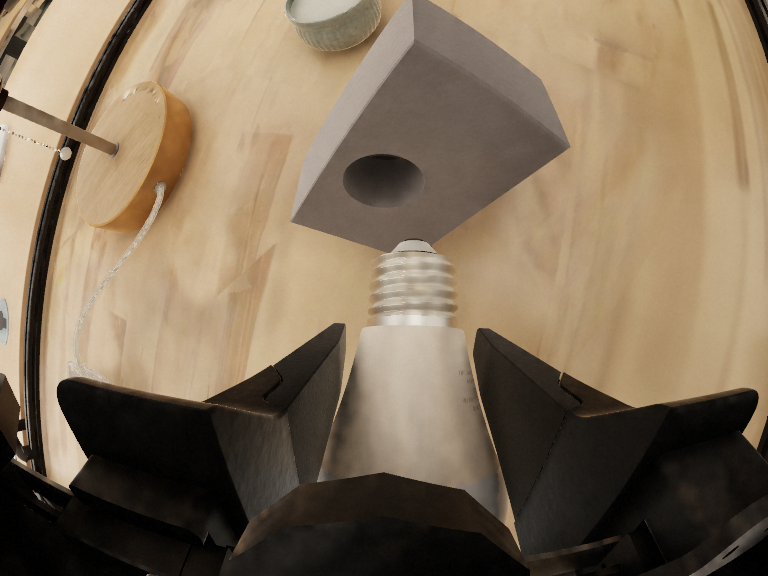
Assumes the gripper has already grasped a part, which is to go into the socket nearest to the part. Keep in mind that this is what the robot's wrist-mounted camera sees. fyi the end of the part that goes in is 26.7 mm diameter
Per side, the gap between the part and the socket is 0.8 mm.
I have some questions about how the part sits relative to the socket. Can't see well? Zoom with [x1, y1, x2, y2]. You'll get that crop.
[210, 0, 670, 460]
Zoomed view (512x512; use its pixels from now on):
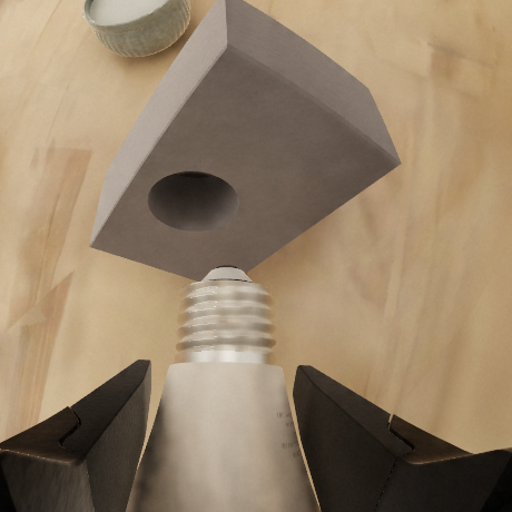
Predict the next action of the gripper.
Swing the part's rear end 12° toward the camera, pivoting on its leading end. Shift the part 10.4 mm left and 0.7 mm away from the camera. Then guide it straight in.
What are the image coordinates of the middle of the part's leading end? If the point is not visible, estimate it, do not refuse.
[227, 268]
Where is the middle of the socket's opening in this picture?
[193, 203]
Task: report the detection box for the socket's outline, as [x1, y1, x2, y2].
[147, 171, 238, 231]
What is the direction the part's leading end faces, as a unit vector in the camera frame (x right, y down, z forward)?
[0.03, -0.98, 0.21]
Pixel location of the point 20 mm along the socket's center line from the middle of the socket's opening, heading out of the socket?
[190, 257]
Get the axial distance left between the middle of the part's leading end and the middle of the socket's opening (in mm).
23.7
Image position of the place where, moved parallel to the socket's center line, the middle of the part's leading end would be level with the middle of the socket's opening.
[227, 203]
